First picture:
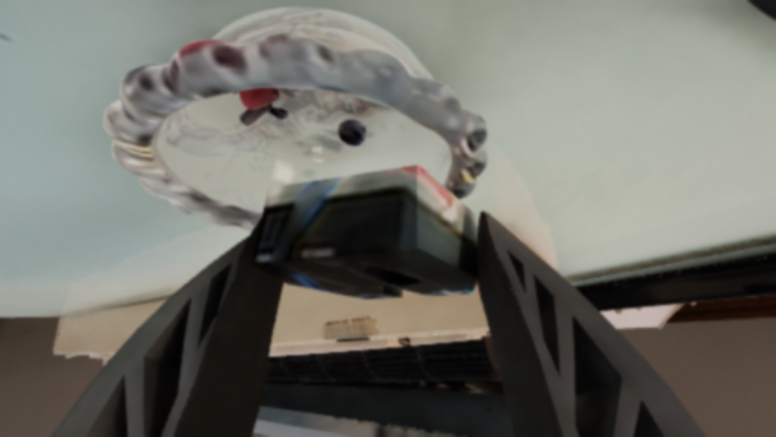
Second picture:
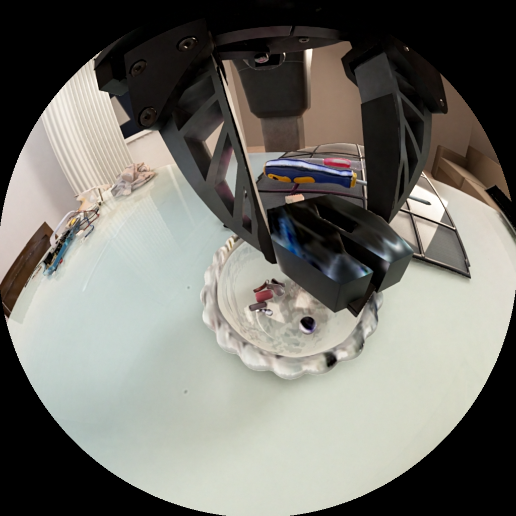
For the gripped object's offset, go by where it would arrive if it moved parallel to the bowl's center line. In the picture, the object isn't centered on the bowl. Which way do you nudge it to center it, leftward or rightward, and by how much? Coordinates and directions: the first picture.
Leftward, 17.3 mm
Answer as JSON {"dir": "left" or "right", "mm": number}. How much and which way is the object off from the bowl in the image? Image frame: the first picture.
{"dir": "right", "mm": 17.3}
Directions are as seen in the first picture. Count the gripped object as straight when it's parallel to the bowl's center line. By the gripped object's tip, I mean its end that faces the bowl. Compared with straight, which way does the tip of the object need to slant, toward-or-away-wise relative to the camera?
Toward the camera
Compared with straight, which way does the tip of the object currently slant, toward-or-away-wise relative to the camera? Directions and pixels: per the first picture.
Away from the camera
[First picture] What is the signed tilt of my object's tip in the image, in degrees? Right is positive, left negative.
2°
